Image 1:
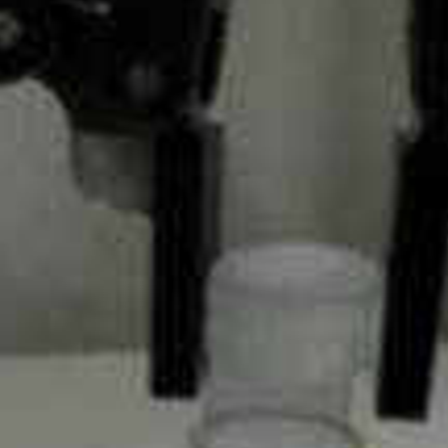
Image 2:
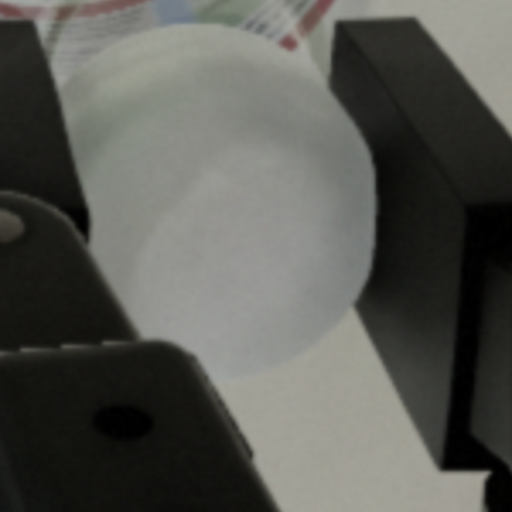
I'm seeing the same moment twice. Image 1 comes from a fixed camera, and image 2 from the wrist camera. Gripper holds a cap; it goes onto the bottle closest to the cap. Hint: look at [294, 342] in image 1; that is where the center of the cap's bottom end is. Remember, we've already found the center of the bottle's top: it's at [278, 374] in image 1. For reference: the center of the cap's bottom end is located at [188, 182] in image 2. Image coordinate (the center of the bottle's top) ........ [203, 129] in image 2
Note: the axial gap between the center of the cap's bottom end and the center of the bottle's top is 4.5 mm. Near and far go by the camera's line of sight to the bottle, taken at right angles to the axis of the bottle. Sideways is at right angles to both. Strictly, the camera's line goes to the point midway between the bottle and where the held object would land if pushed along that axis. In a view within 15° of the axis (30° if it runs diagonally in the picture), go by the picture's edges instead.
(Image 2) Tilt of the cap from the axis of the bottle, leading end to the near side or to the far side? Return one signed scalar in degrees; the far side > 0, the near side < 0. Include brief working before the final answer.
Leading end at [188, 182]
10 mm back along its center line: [211, 223]
If it were straight, that would be at [212, 243]
The difference has a component of 17.9 px to the near side
At about 10.61 px/mm, that's 17.9 / 10.61 = 1.7 mm
Its tail end leans asin(1.7 / 10) = 10° that way, so its leading end points to the far side
Final answer: 10
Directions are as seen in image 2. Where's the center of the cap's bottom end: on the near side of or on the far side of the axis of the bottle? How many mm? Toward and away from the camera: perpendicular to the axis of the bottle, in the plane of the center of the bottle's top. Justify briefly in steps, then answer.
Image 2: leading end at [188, 182], bottle at [203, 129]
Image 1: leading end at [294, 342], bottle at [278, 374]
Let g be the gap along the axis, d the offset away from image 2's camera, and s the offset to the right in image 2
s ≈ -3.0 mm
In image 2 it looks 3.7 mm out along the axis: 0.5 g + 0.86 d + 0.01 s = 3.7
In image 1 it looks 5.0 mm out along the axis: 0.96 g + 0.27 d - 0.1 s = 5.0
Solving: g = 4.4 mm, d = 1.8 mm
Final answer: Far side, 1.8 mm
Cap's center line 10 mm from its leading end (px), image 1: [297, 281]
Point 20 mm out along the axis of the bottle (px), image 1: [282, 243]
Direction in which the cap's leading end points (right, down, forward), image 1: [-0.01, 0.89, 0.46]
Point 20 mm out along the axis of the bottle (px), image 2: [256, 249]
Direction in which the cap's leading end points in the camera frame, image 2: [-0.03, -0.22, 0.98]
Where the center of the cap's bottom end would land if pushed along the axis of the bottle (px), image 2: [178, 157]
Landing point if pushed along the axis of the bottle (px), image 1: [293, 370]
